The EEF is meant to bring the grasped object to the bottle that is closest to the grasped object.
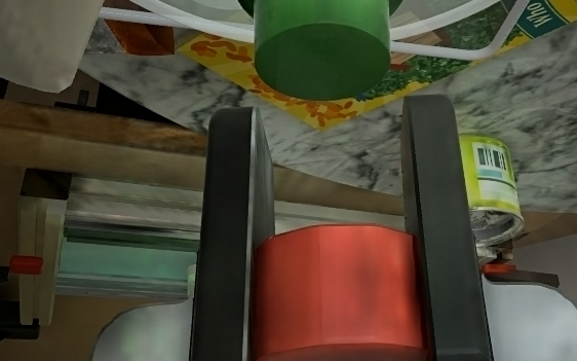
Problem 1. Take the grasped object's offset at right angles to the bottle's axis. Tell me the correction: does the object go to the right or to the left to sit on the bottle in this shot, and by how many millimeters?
To the left, 1.4 millimeters
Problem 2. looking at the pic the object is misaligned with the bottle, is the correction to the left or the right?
to the left
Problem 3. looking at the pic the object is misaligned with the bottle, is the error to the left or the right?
to the right
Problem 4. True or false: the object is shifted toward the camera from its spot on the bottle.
False
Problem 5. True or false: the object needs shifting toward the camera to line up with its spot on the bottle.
True
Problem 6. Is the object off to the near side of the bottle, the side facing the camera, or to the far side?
far
